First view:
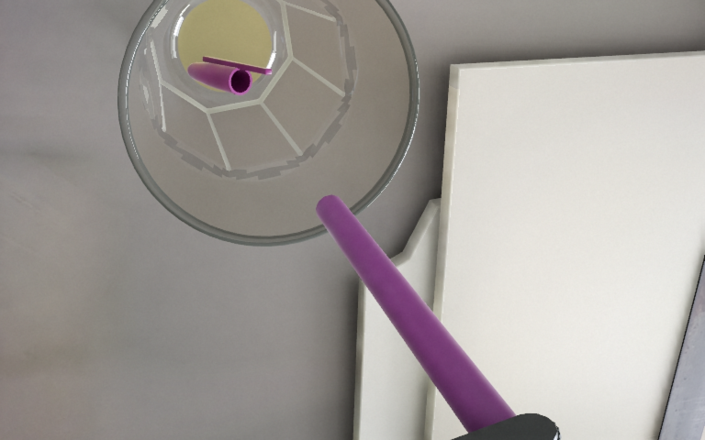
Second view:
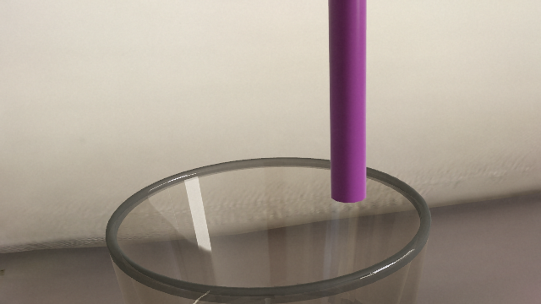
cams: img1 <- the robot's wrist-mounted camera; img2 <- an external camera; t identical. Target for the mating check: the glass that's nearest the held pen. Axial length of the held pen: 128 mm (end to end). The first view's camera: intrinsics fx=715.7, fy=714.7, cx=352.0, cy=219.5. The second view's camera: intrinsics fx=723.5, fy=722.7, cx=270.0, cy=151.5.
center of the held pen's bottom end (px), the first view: (329, 208)
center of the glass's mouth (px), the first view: (278, 108)
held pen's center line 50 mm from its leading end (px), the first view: (390, 288)
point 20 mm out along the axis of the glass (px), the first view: (294, 126)
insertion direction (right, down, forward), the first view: [-0.30, -0.38, 0.88]
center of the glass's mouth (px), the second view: (267, 210)
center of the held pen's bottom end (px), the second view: (348, 195)
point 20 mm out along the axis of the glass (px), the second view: (263, 141)
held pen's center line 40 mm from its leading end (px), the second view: (347, 29)
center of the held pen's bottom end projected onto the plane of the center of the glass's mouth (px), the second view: (349, 242)
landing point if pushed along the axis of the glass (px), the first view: (318, 193)
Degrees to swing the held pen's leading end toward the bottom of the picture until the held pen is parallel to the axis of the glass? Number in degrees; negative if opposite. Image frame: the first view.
0
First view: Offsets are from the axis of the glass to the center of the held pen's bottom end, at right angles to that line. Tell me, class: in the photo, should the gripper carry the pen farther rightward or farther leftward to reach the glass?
It should carry it farther leftward.
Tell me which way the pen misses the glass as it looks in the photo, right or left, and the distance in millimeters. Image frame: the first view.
Right, 11.4 millimeters
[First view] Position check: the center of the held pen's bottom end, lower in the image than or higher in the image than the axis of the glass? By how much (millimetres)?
lower, 27.6 mm
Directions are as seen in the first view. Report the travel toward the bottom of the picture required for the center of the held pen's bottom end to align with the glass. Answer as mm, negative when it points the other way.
-27.6
